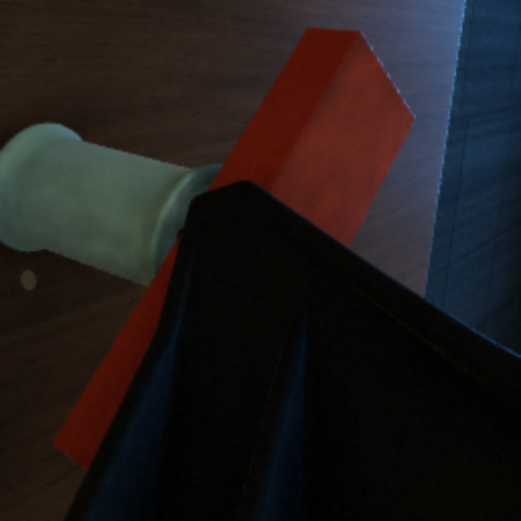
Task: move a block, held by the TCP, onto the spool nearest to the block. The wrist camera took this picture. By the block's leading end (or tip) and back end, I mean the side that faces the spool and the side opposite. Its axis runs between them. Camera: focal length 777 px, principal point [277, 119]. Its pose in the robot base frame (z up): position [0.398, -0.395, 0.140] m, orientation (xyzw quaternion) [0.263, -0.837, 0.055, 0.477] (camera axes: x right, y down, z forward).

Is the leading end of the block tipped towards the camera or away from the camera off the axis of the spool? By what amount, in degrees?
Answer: Away, 9.0°
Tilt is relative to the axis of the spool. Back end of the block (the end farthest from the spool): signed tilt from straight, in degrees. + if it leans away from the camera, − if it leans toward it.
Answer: -9.0°
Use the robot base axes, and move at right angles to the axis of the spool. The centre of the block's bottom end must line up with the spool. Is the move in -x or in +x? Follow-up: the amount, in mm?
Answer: -x, 0.4 mm
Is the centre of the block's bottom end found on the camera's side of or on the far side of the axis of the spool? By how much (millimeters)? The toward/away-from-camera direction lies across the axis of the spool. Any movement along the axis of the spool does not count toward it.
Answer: Camera's side, 0.5 mm
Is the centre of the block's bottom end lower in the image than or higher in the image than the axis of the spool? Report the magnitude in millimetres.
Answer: Lower, 0.2 mm
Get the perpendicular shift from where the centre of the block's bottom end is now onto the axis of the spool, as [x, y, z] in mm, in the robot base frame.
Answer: [-0.4, -0.3, 0.0]
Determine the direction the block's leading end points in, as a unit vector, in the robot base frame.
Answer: [-0.15, -0.06, -0.99]
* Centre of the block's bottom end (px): [234, 248]
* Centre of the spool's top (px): [207, 239]
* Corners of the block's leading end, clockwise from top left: [307, 25], [365, 110], [154, 493], [49, 442]
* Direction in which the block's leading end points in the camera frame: [-0.74, -0.13, 0.67]
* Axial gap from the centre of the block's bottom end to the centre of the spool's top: 7.0 mm
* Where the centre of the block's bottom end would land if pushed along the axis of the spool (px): [205, 239]
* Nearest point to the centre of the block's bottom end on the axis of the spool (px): [236, 247]
